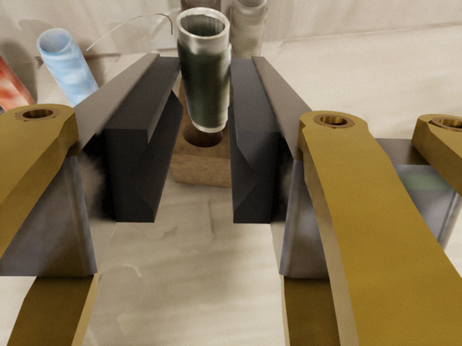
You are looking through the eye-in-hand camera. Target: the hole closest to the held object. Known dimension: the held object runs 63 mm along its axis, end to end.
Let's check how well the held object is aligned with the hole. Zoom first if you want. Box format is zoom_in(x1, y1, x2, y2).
zoom_in(80, 0, 280, 200)
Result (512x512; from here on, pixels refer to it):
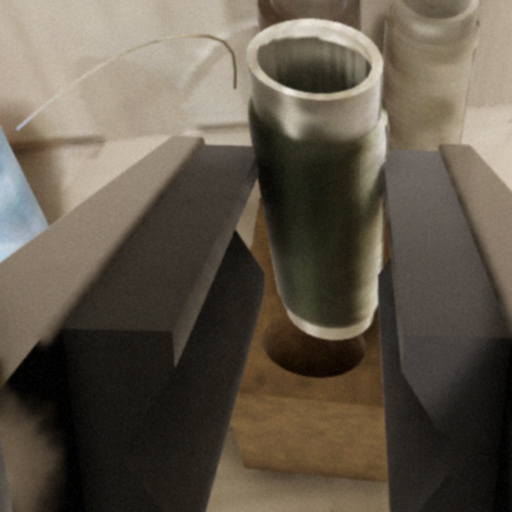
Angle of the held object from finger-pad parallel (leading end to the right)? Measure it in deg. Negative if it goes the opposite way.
+1
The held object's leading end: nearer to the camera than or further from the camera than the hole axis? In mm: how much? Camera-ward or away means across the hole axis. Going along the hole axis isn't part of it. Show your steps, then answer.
Leading end at (330, 309), hole at (314, 342)
Gap along the axis ≈ 4.2 mm
Pushed straight in, it lands at (330, 321)
Its miss has a component of 20.2 px further from the camera
Scale that way ≈ 4.93 px/mm
Offset = 20.2 / 4.93 = 4.1 mm
Final answer: 4.1 mm further
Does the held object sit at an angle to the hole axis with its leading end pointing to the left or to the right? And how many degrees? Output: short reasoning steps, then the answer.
Leading end at (330, 309)
50 mm back along its center line: (318, 131)
If it were straight, that would be at (321, 96)
The difference has a component of 4.9 px to the left
At about 8.1 px/mm, that's 4.9 / 8.1 = 0.6 mm
Its top leans asin(0.6 / 50) = 1° that way, so its leading end points to the right
Final answer: 1° right
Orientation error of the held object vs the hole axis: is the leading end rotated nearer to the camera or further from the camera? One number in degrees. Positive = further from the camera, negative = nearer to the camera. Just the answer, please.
+6
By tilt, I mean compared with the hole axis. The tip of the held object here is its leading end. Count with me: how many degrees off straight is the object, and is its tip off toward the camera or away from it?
6 degrees, away from the camera.
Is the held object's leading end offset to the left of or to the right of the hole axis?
Right
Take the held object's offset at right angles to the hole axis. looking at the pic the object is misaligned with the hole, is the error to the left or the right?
to the right
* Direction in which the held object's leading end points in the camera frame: [-0.03, 0.30, 0.95]
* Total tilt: 6°
